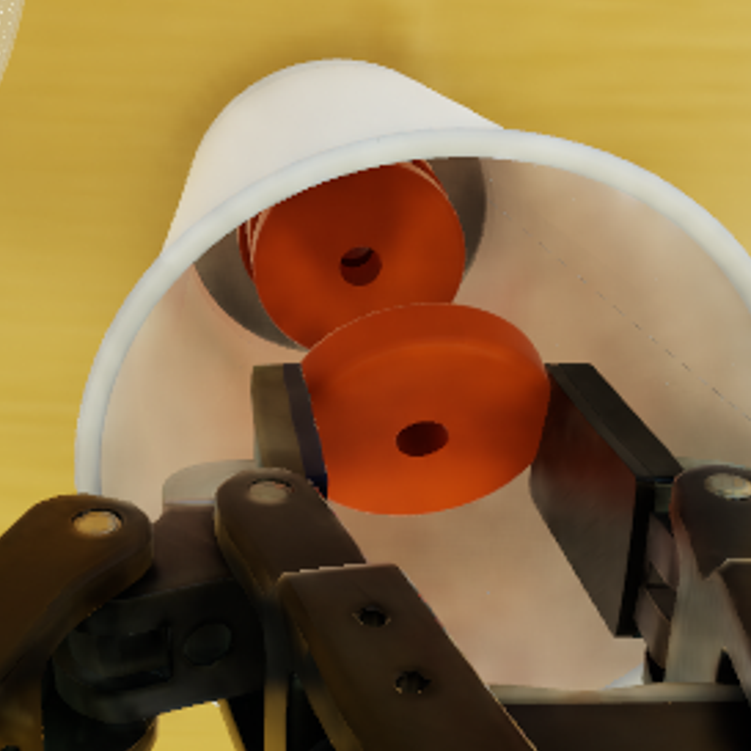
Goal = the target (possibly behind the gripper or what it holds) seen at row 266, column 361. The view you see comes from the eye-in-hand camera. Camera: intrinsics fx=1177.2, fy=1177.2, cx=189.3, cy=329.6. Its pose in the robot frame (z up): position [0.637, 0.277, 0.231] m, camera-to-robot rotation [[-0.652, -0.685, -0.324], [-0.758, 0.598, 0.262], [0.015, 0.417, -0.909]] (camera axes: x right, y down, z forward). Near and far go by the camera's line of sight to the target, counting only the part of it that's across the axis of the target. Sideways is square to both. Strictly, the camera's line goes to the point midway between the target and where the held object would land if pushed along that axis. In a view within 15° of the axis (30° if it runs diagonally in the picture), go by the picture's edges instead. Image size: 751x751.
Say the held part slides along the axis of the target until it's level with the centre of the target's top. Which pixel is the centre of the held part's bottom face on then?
[368, 284]
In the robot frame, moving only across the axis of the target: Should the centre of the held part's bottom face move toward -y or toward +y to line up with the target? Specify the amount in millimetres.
1.1 mm -y
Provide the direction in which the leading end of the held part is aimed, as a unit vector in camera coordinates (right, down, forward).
[-0.04, -0.70, 0.72]
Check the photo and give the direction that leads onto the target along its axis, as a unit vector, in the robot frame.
[0.00, 0.00, -1.00]
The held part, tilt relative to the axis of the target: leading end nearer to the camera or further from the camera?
Nearer
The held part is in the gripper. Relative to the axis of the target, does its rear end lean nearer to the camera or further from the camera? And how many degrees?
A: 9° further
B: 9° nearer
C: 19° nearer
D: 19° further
D
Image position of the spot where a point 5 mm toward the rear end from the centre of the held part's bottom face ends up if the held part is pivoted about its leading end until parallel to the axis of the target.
[417, 408]
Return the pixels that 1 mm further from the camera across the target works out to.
5.2
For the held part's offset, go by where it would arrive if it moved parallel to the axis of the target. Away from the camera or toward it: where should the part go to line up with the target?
Toward it
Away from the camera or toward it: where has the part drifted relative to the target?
Away from it
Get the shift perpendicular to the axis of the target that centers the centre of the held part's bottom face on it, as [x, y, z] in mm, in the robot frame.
[3.5, -1.1, 0.0]
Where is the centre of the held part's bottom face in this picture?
[410, 391]
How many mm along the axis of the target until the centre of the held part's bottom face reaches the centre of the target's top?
41.4 mm
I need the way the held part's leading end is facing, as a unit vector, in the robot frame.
[0.27, -0.20, -0.94]
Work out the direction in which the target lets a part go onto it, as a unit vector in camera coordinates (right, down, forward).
[-0.01, -0.42, 0.91]
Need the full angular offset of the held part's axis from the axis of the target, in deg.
20
